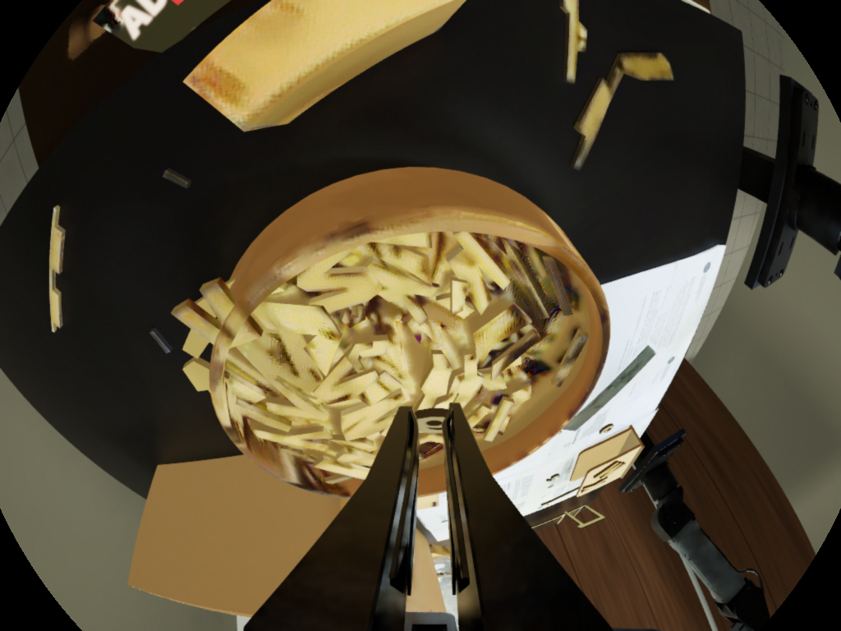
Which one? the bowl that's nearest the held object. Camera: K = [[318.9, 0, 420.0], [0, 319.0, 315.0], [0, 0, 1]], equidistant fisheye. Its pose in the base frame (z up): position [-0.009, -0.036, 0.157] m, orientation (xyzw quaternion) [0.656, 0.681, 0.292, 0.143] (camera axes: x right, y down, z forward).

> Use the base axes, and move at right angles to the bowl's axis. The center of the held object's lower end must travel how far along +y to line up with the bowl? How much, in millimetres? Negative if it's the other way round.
0.8

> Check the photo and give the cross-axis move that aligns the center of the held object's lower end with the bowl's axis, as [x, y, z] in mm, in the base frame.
[11.9, 0.8, 0.0]

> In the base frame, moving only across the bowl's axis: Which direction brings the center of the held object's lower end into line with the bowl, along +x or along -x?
+x

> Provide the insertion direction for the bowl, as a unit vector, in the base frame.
[0.00, 0.00, -1.00]

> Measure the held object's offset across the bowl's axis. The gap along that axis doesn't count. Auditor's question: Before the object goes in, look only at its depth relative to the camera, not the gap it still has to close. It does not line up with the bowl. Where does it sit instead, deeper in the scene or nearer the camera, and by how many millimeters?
Nearer the camera, 11.7 mm

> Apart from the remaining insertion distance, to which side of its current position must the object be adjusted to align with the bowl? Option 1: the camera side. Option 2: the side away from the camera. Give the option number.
2

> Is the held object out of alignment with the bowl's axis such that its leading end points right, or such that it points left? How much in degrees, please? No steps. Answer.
13.7° right

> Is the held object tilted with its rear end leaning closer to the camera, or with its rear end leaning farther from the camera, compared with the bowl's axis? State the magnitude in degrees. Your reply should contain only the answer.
12.8° farther

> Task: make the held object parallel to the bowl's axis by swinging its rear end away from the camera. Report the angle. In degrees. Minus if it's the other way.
-12.8
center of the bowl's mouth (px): (427, 423)
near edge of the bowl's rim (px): (379, 239)
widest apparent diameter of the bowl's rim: 387 px
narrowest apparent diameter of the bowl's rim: 256 px
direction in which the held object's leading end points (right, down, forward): [0.02, -0.78, 0.63]
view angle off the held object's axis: 69.4°
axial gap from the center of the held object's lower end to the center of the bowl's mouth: 5.7 mm
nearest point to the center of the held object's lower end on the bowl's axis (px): (430, 436)
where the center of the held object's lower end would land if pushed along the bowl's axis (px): (429, 404)
